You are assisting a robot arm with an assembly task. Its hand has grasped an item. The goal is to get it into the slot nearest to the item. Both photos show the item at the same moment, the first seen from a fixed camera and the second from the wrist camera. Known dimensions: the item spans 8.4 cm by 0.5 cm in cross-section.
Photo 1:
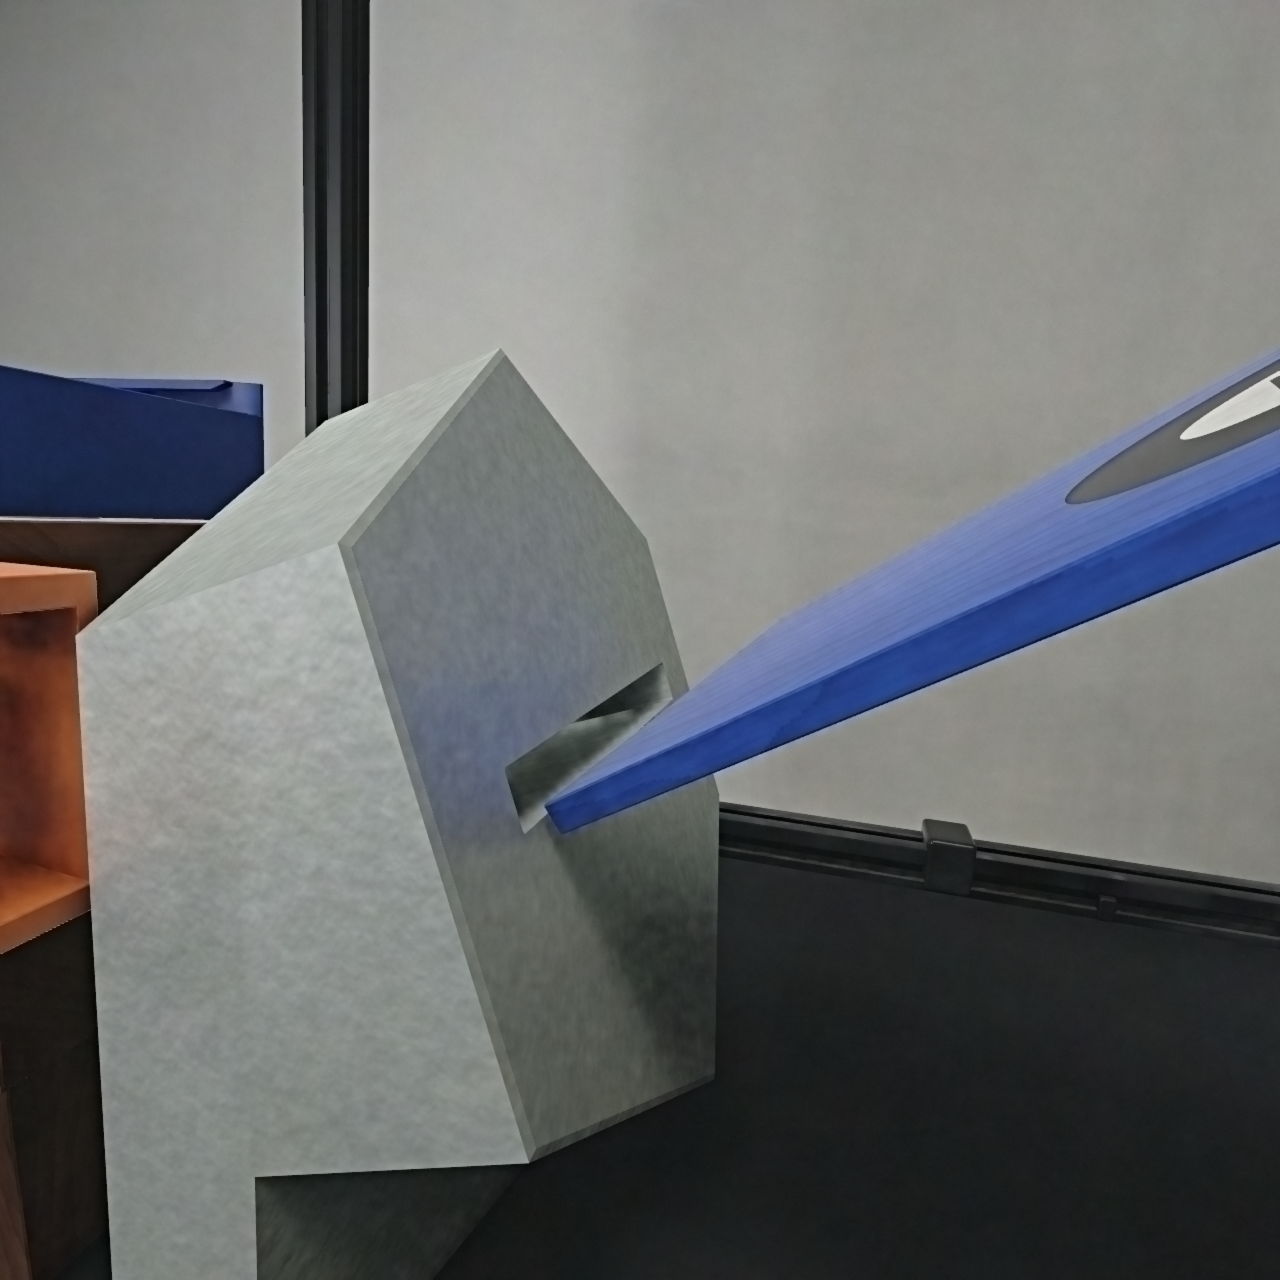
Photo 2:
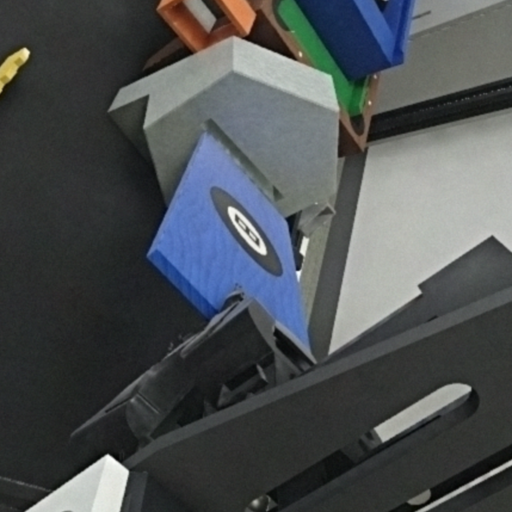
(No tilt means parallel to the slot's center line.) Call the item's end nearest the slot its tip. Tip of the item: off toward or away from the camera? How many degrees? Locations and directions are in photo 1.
Away, 25°
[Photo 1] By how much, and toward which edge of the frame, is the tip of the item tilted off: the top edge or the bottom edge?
10° toward the bottom edge
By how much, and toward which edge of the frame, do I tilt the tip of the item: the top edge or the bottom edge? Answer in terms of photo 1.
10° toward the top edge
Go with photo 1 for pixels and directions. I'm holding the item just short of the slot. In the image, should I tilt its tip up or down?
Up
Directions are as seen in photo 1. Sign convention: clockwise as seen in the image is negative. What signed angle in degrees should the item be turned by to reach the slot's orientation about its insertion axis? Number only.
-5
